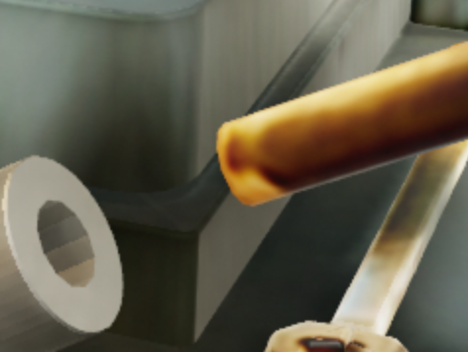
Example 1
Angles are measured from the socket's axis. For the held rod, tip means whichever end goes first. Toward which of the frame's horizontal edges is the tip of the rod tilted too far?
Toward the top edge
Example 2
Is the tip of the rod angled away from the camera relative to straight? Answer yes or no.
no
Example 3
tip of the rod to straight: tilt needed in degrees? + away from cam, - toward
+2°
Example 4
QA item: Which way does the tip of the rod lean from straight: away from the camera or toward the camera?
The tip leans 2° toward the camera.
